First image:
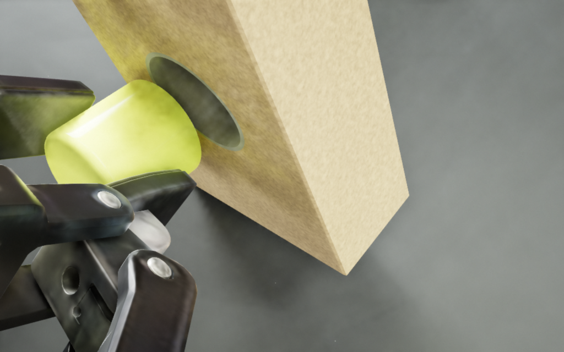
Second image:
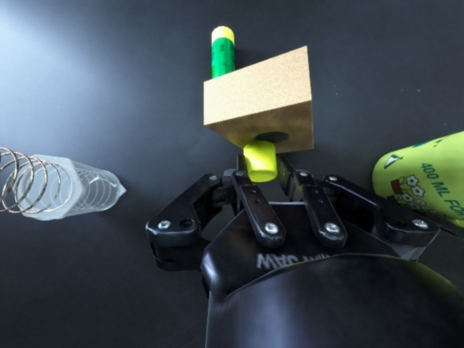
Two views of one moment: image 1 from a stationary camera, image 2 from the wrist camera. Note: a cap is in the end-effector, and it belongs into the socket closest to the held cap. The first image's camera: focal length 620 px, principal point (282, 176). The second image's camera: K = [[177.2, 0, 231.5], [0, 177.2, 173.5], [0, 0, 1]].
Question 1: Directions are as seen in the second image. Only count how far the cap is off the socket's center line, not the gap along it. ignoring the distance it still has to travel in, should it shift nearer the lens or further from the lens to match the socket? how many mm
nearer the lens, 14.1 mm
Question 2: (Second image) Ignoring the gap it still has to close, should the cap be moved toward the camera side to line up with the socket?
Yes
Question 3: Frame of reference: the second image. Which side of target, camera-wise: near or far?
Far.
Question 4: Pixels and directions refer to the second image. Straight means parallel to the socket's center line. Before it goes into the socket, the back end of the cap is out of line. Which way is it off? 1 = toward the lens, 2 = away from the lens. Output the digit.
1
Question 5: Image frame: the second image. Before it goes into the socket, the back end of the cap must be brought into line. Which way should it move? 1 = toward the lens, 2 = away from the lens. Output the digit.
2
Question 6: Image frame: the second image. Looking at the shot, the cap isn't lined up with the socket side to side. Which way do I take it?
Right
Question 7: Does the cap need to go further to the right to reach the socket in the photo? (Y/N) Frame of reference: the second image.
Y
